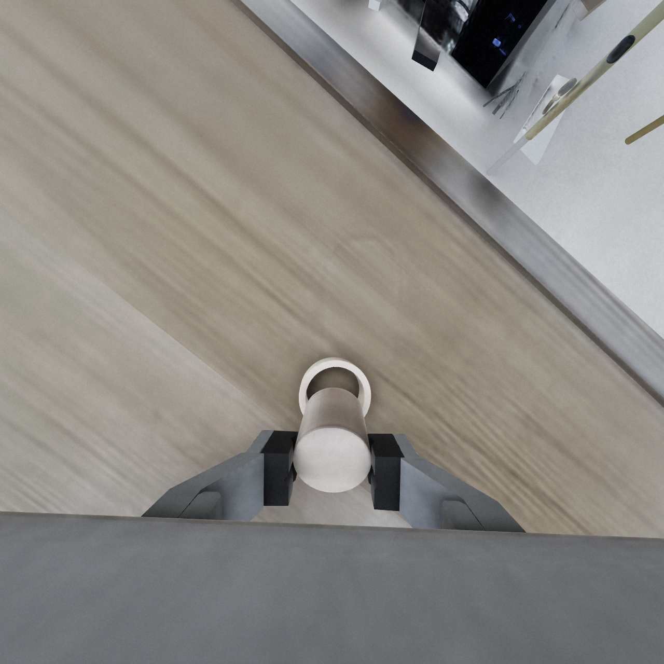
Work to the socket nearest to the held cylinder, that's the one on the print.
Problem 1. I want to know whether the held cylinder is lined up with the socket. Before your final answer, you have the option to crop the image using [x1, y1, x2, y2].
[240, 350, 390, 500]
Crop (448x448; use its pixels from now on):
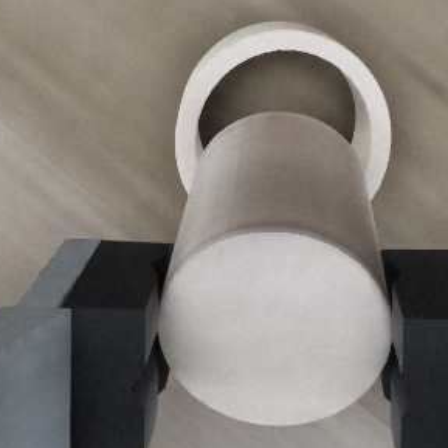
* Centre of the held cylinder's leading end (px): [280, 187]
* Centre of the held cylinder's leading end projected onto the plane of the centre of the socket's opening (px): [275, 170]
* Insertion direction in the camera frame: [-0.09, 0.01, 1.00]
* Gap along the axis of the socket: 8.1 mm
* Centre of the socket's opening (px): [285, 140]
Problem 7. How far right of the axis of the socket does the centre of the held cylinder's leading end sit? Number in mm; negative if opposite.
-3.3
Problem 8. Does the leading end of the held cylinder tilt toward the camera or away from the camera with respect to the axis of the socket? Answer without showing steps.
Toward
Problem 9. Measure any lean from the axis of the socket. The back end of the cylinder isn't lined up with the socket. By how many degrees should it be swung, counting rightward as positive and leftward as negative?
+11°
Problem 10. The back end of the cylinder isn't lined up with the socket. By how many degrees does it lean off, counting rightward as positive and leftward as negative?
-11°
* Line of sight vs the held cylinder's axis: 35°
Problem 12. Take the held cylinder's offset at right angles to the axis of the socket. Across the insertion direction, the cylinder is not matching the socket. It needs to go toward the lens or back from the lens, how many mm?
Toward the lens, 4.7 mm.
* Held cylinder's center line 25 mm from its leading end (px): [275, 308]
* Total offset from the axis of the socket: 5.7 mm
